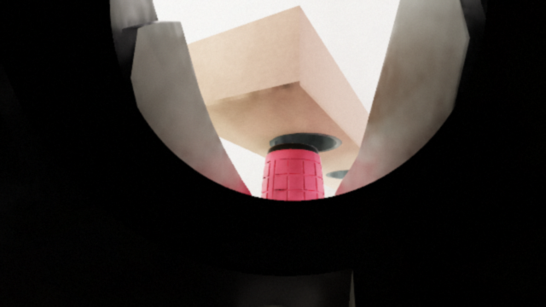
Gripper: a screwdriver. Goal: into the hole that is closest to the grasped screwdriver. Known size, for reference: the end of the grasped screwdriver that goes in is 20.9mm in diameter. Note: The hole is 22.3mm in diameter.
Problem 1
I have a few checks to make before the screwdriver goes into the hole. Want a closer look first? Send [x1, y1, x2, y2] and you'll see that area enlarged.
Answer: [210, 70, 370, 230]
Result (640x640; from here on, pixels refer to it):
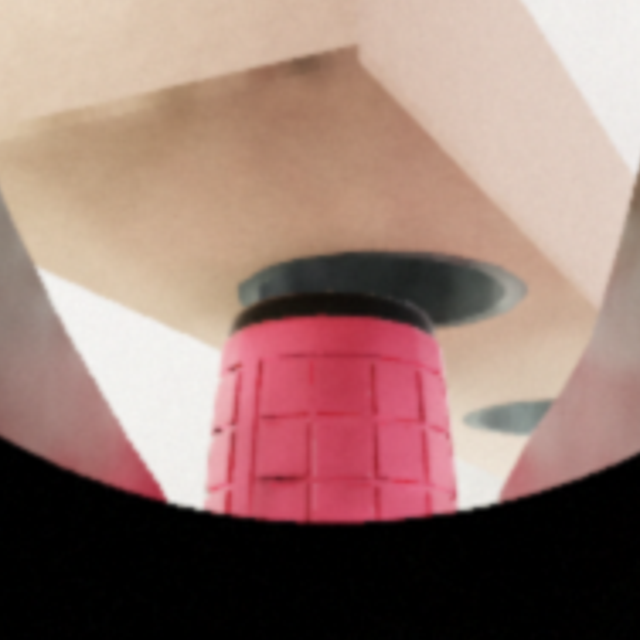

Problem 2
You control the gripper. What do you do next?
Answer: Shift the screwdriver 4.4 mm to the right and 3.1 mm further from the camera. Then slide it straight in.
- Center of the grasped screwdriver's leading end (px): [331, 308]
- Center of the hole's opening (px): [380, 296]
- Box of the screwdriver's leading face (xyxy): [233, 277, 429, 336]
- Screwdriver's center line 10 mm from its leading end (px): [330, 419]
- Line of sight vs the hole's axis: 73°
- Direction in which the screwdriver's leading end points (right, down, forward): [0.02, -0.96, 0.28]
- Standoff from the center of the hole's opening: 2.1 mm
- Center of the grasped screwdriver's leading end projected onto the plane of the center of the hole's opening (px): [331, 286]
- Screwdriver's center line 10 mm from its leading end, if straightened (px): [330, 420]
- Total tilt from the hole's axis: 1°
